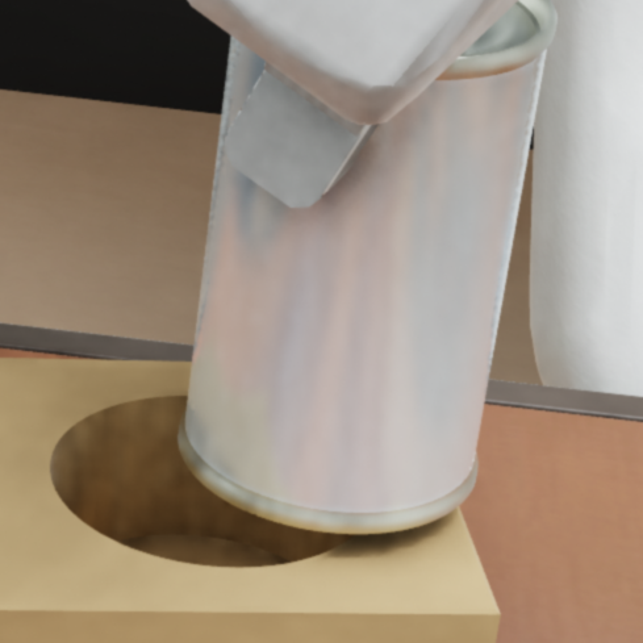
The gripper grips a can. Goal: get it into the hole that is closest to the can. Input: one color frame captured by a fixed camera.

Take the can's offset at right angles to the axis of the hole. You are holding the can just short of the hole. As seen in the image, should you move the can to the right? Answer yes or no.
No
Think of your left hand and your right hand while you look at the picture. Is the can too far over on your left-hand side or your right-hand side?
It's too far over on the right-hand side.
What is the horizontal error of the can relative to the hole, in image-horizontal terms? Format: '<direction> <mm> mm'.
right 20 mm
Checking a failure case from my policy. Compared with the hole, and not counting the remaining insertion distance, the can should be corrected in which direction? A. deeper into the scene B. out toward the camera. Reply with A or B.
B
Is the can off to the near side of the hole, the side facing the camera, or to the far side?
far
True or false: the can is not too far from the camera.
False
